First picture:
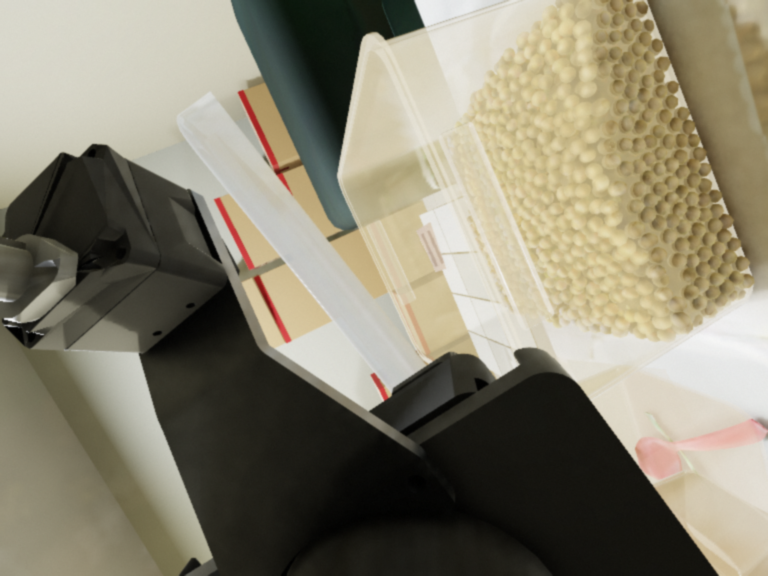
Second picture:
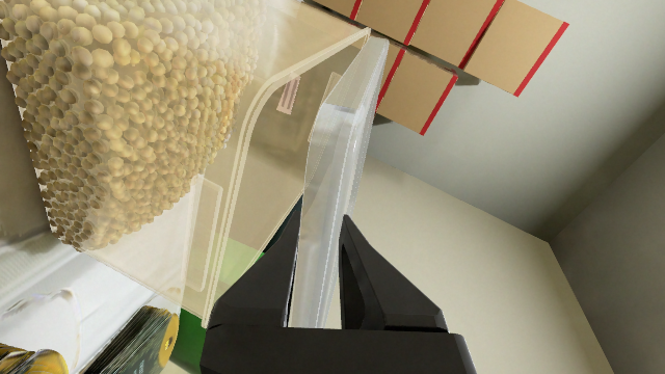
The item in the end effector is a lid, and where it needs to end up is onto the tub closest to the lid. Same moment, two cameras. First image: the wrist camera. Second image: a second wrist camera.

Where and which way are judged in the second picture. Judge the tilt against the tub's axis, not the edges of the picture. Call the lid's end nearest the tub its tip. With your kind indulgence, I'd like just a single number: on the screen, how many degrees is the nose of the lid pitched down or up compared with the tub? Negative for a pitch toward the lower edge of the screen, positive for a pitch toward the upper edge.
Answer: -14.0°
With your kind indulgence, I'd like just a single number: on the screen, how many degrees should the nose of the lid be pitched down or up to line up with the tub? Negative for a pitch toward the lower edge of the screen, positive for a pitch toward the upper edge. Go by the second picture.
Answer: +14.0°
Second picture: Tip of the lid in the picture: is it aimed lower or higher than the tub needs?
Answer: lower
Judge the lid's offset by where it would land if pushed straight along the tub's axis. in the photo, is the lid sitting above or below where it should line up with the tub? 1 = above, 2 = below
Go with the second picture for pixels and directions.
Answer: 2
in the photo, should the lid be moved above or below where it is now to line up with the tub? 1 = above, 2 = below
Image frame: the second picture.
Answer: 1
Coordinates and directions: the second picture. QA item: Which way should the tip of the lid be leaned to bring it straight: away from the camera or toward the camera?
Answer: The tip should be leaned 2.9° toward the camera.
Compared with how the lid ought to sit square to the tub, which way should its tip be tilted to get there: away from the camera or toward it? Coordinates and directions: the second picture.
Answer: Toward it
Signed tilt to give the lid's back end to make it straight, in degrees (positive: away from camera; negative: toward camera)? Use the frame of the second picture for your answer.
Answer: +2.9°
